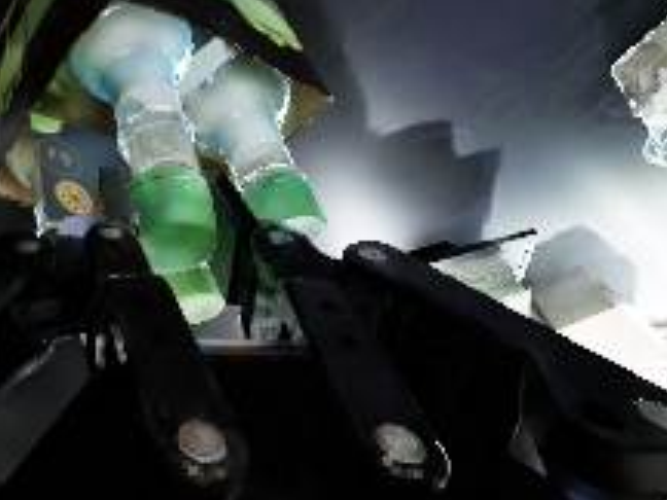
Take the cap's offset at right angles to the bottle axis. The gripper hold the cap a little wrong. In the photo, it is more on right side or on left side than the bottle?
Left side

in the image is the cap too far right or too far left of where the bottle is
too far left

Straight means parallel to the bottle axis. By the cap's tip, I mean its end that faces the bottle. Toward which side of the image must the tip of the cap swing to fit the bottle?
Left

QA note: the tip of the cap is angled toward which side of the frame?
Right

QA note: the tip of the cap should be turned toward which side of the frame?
Left

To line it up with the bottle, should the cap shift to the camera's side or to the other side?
the other side

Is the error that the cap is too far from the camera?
No

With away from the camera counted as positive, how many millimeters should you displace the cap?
6.2 mm
